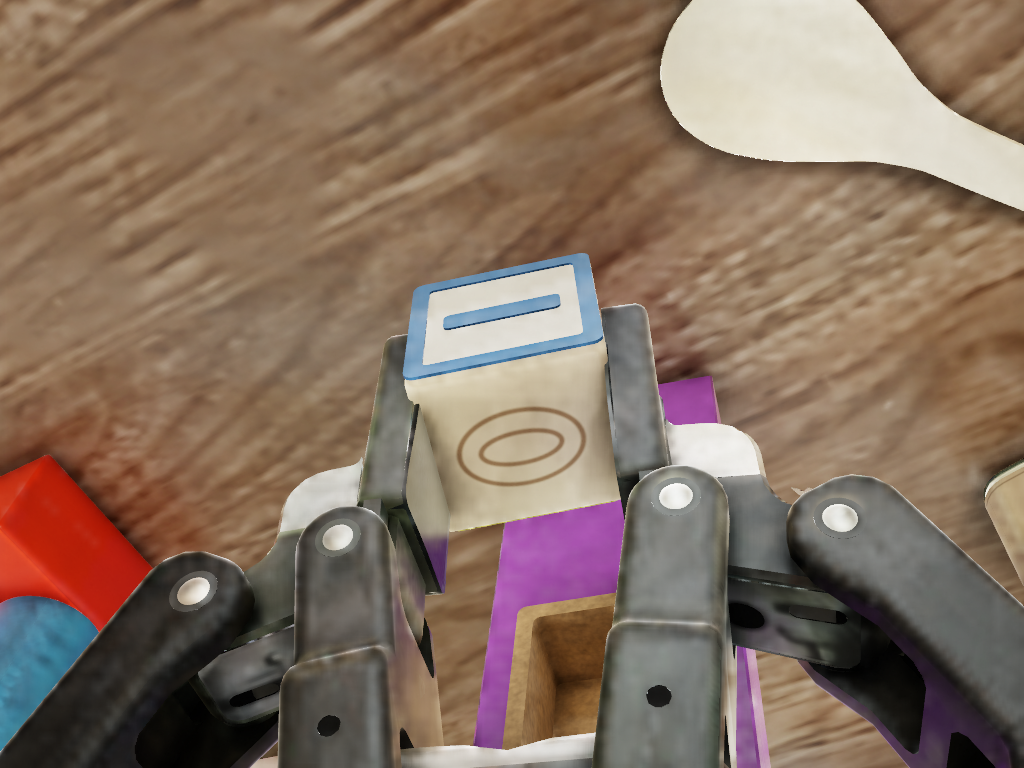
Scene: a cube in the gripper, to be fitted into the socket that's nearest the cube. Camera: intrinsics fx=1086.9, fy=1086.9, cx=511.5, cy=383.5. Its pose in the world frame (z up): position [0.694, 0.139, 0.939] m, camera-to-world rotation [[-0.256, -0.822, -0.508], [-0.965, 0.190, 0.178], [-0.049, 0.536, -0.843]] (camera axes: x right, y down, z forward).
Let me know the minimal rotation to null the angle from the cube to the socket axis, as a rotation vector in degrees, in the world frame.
[0, 0, 3]

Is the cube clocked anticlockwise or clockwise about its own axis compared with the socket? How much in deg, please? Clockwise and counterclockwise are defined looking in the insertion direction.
anticlockwise, 6.3°

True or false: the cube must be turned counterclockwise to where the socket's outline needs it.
False

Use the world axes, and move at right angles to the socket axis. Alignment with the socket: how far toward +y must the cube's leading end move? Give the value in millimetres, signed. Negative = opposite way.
-5.5

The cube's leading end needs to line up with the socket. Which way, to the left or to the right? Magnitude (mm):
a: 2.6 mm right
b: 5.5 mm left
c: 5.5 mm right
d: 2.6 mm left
a

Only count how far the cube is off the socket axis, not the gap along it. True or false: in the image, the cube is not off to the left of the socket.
False

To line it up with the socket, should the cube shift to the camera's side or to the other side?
the camera's side

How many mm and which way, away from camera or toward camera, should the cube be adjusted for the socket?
15.0 mm toward the camera.

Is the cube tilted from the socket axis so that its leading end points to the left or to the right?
left

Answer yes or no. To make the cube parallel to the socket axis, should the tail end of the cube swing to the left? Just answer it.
yes

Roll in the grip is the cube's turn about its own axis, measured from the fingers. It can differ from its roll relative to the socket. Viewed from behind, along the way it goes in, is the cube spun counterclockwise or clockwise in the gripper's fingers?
counterclockwise

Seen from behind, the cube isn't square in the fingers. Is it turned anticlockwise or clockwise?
anticlockwise

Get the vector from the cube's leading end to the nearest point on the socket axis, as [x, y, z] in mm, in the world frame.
[0.0, -5.5, 14.1]

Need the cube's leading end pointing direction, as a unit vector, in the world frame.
[-1.00, 0.06, 0.01]
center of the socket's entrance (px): [612, 669]
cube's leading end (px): [534, 466]
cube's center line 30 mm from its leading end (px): [497, 311]
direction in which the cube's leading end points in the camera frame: [0.20, 0.84, 0.51]
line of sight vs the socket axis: 43.9°
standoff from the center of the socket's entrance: 35.3 mm
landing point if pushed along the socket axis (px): [581, 616]
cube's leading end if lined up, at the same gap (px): [565, 514]
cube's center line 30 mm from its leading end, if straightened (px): [486, 313]
